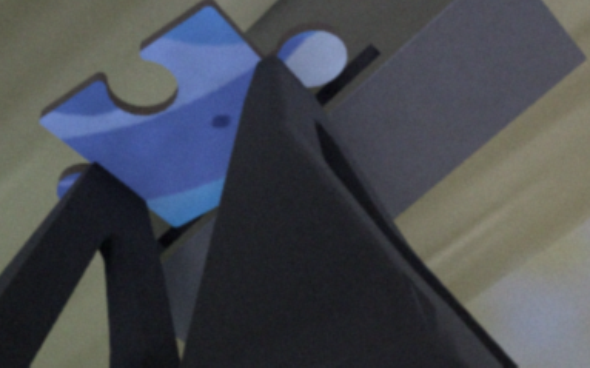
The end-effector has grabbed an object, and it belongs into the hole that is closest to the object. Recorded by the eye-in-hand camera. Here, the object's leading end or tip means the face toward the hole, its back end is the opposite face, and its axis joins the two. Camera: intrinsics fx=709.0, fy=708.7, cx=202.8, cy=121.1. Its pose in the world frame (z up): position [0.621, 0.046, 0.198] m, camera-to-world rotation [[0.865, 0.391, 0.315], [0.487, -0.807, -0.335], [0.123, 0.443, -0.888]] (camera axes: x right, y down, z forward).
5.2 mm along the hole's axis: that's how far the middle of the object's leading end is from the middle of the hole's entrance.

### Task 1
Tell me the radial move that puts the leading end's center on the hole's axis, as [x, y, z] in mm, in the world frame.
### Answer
[0.6, 2.0, -15.6]
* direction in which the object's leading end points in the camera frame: [0.62, 0.57, 0.54]
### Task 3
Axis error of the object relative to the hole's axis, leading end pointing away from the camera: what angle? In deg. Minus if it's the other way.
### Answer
9.4
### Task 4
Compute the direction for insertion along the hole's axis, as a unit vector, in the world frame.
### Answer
[0.96, -0.27, 0.00]
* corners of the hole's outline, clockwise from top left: [156, 240], [370, 43], [381, 53], [157, 257]
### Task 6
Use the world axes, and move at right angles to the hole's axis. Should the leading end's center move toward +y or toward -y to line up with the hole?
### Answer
+y
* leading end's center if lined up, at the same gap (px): [245, 140]
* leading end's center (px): [251, 182]
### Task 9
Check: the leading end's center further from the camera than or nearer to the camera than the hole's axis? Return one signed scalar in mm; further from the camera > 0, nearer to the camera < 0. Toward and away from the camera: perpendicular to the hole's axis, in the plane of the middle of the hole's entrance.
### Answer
-15
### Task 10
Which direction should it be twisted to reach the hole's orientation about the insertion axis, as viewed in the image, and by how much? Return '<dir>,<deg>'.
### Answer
counterclockwise,14.7
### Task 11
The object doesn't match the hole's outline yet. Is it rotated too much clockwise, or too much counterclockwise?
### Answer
It's rotated too much clockwise.
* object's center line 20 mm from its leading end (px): [189, 126]
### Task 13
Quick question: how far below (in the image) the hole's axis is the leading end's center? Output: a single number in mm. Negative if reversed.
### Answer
6
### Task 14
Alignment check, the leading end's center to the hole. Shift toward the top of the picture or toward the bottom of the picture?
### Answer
up
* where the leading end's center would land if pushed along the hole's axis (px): [268, 197]
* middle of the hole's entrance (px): [260, 153]
